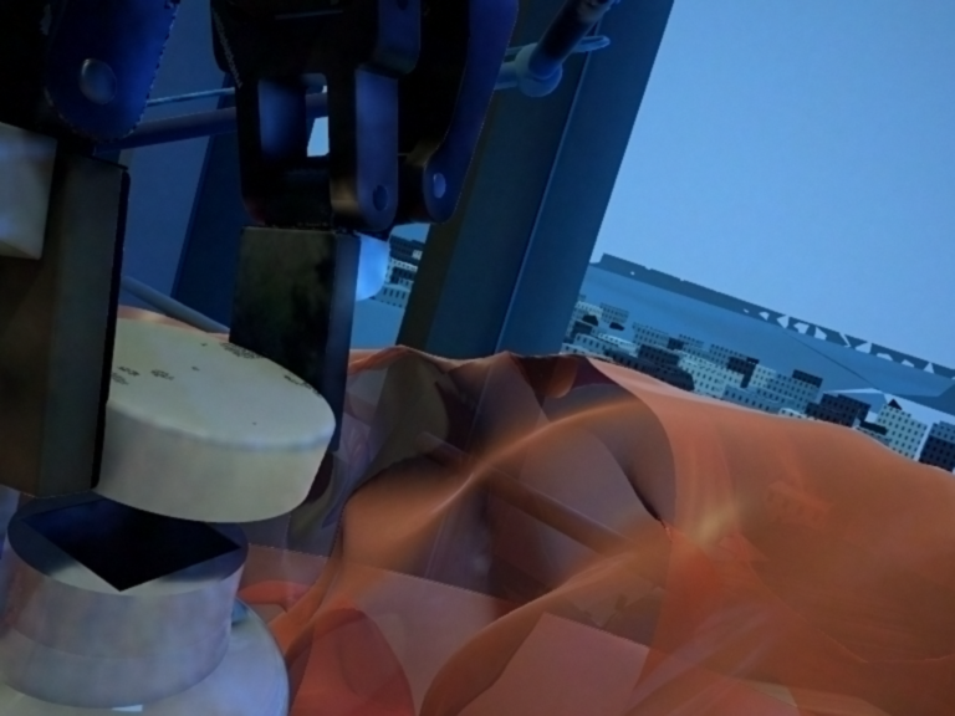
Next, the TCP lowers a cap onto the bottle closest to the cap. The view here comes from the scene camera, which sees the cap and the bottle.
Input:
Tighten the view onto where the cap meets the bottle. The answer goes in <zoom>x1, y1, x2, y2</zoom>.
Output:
<zoom>0, 170, 500, 670</zoom>
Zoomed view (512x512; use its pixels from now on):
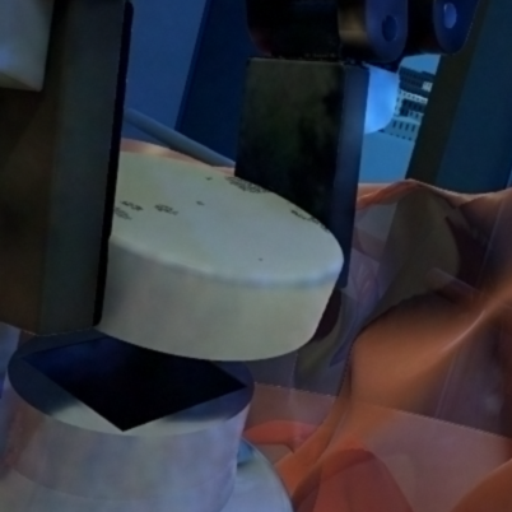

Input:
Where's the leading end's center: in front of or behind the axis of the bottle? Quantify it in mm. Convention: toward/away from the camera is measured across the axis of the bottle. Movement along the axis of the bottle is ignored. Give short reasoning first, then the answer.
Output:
Leading end at (183,281), bottle at (140,371)
Gap along the axis ≈ 12.9 mm
Pushed straight on, it lands at (161,363)
Its miss has a component of 10.8 px away from the viewer
Scale that way ≈ 3.5 px/mm
Offset = 10.8 / 3.5 = 3.1 mm
Final answer: 3.1 mm behind

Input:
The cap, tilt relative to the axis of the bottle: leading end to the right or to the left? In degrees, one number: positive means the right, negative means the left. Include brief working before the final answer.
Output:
Leading end at (183,281)
10 mm back along its center line: (206,217)
If it were straight, that would be at (200,214)
The difference has a component of 7.1 px to the right
At about 7.72 px/mm, that's 7.1 / 7.72 = 0.9 mm
Its upper end leans asin(0.9 / 10) = 5° that way, so its leading end points to the left
Final answer: -5

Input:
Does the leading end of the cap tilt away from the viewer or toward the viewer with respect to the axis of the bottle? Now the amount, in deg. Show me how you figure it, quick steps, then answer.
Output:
Leading end at (183,281)
10 mm back along its center line: (206,217)
If it were straight, that would be at (200,214)
The difference has a component of 1.3 px toward the viewer
At about 2.11 px/mm, that's 1.3 / 2.11 = 0.6 mm
Its upper end leans asin(0.6 / 10) = 3° that way, so its leading end points away from the viewer
Final answer: 3° away
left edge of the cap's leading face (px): (27,240)
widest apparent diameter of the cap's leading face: 304 px
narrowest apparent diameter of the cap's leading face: 126 px
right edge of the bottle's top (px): (255,386)
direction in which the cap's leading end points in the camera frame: [-0.40, 0.90, 0.18]
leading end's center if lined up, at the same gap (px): (161,286)
